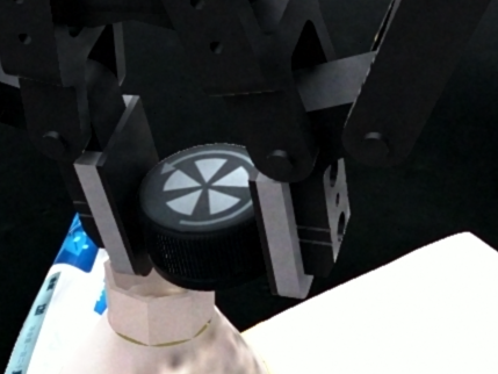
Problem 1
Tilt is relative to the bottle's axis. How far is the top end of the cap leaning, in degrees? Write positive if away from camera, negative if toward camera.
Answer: -7°

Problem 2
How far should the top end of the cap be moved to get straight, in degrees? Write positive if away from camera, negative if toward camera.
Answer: +7°

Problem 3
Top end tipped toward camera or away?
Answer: toward

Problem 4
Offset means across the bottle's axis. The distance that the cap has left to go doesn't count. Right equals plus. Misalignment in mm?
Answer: 14 mm

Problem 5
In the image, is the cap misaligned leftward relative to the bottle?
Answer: No

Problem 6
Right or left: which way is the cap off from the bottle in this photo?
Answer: It's off to the right.

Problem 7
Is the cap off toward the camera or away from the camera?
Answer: toward the camera

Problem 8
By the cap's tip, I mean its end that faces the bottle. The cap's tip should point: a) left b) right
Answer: a
